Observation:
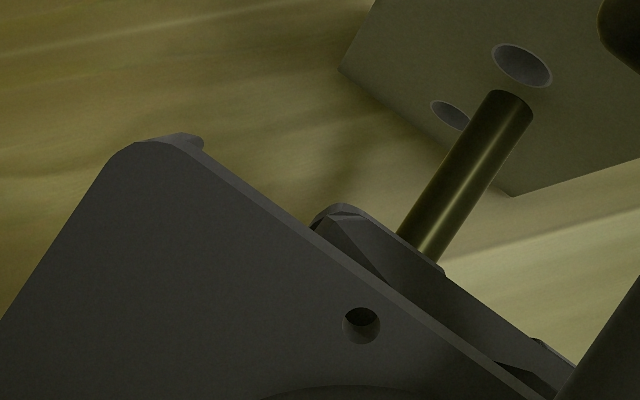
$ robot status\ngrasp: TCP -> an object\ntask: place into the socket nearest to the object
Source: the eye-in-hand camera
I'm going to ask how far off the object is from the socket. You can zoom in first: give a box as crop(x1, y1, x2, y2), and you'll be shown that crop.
crop(360, 0, 600, 240)
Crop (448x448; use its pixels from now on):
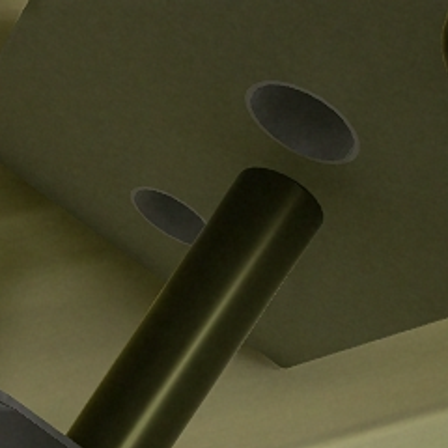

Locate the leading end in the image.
(282, 195)

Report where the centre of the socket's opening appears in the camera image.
(301, 123)

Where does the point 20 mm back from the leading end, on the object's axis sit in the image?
(209, 308)

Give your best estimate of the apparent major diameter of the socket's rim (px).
116

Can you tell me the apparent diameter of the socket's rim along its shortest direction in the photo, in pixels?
56

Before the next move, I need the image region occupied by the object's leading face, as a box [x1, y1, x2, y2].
[239, 163, 326, 226]

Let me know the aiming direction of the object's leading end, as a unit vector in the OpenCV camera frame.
[0.56, -0.80, 0.21]

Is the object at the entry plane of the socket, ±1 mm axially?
No

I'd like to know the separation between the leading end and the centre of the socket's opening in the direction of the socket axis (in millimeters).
6.3

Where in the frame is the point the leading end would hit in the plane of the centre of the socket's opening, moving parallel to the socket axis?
(305, 160)

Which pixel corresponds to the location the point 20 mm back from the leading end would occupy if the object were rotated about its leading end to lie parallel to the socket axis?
(207, 308)

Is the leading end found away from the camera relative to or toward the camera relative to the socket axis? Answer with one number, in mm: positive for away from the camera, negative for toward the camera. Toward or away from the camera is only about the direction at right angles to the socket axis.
8.6

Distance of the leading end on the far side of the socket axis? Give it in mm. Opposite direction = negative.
8.6

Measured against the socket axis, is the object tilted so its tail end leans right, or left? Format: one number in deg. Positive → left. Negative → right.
-1
